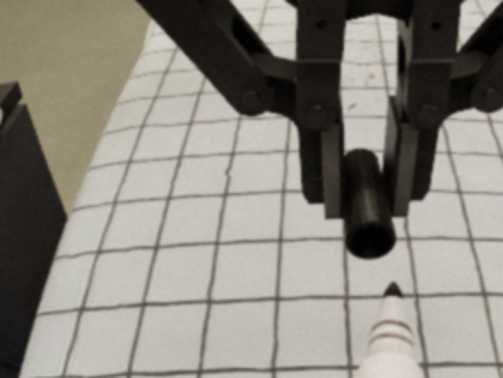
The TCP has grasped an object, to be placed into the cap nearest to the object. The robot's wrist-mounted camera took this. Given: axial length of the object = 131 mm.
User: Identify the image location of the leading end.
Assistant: (393, 283)
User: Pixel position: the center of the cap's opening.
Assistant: (371, 242)
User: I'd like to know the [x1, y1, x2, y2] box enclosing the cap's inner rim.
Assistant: [350, 226, 391, 256]
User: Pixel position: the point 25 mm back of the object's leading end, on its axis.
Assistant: (390, 354)
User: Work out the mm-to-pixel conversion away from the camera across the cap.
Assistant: 2.4
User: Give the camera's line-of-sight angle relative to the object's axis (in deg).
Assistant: 45°
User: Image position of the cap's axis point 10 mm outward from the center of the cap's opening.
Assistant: (374, 264)
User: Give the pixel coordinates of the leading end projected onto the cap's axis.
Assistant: (379, 302)
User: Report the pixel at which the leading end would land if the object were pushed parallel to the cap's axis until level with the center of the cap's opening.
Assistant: (383, 222)
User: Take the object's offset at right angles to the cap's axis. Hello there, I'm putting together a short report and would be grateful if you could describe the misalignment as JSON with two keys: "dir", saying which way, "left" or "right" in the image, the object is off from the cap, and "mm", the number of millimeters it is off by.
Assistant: {"dir": "right", "mm": 5}
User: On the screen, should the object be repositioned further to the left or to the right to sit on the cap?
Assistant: It should be repositioned further to the left.
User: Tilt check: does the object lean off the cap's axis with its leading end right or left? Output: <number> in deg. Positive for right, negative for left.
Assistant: +8
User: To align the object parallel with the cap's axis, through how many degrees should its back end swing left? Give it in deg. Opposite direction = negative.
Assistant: -8
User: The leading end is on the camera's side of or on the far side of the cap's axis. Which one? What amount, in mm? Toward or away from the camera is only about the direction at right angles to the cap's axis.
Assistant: camera's side, 7 mm
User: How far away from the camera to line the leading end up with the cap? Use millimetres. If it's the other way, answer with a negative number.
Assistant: +7
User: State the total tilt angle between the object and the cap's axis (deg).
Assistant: 8°
